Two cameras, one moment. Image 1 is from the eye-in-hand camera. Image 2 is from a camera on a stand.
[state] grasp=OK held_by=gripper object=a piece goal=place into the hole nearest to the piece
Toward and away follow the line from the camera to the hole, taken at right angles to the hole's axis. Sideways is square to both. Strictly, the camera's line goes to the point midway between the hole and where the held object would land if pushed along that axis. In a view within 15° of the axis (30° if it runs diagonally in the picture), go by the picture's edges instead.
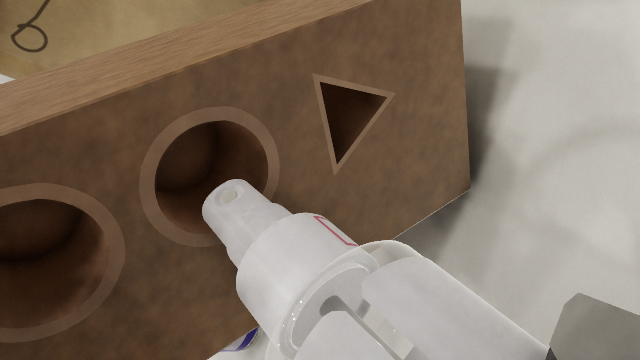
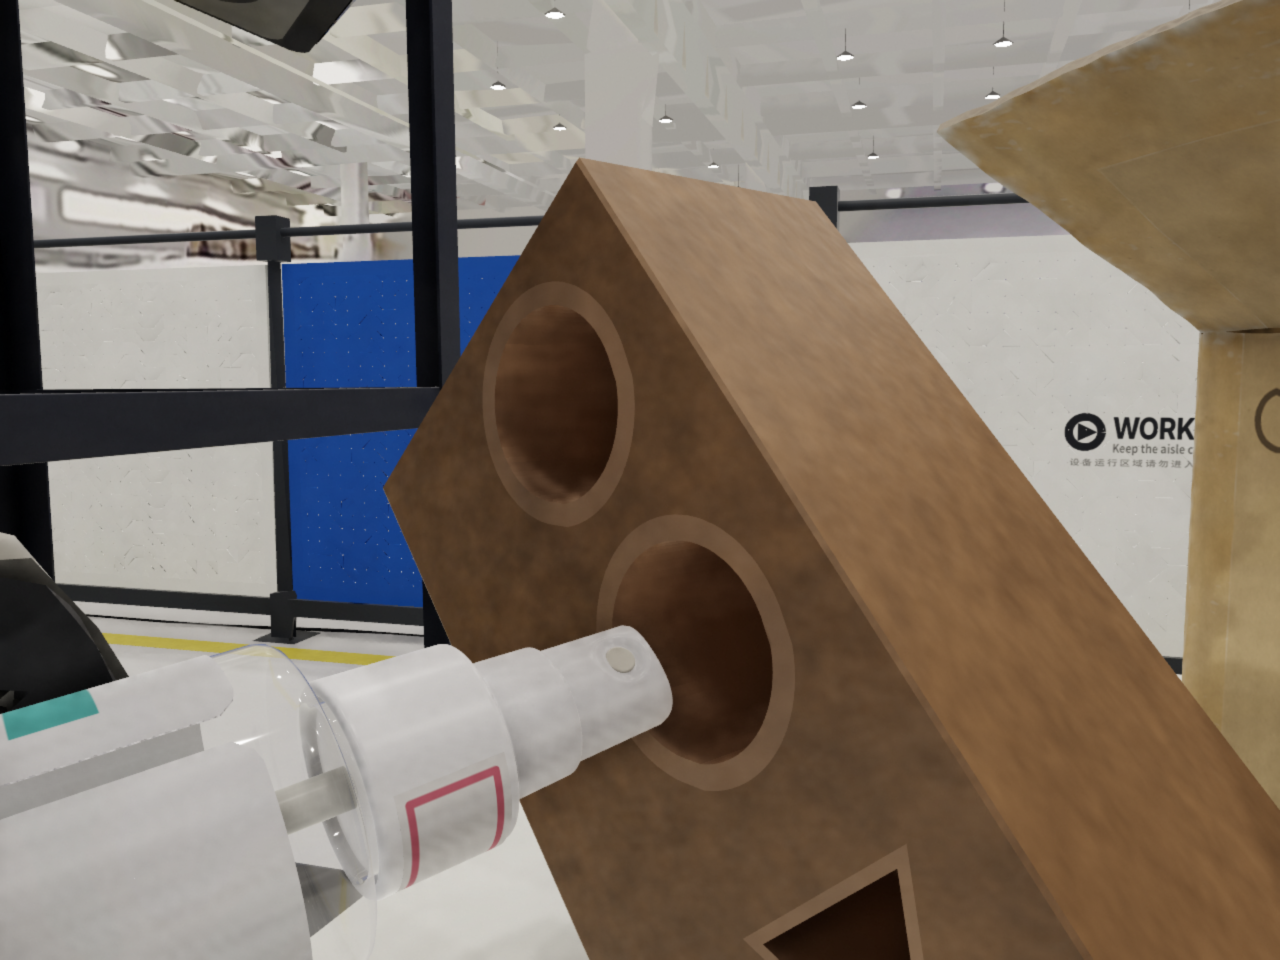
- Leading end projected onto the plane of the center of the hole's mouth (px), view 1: [220, 196]
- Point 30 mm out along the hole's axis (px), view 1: [269, 221]
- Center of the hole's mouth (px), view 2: [685, 651]
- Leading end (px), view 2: [643, 673]
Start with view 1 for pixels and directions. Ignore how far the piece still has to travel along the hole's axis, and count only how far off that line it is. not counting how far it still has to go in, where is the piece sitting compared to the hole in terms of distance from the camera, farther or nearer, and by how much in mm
farther, 4.5 mm
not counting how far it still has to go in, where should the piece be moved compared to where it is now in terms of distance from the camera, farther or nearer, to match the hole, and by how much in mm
nearer, 4.5 mm
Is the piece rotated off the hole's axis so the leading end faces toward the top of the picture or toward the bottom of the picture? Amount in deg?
4° up
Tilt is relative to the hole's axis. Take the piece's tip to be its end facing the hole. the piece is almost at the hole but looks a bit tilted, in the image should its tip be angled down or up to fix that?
its tip should be angled down.
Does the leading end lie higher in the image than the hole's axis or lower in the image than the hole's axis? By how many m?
0.0027 m lower
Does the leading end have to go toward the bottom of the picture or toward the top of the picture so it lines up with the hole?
Up
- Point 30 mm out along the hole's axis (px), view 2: [512, 696]
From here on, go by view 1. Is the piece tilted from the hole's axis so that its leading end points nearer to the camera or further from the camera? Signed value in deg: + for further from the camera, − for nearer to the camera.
-11
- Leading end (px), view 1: [226, 201]
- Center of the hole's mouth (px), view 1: [215, 179]
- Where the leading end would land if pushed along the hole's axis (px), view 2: [665, 667]
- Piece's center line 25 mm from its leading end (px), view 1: [279, 255]
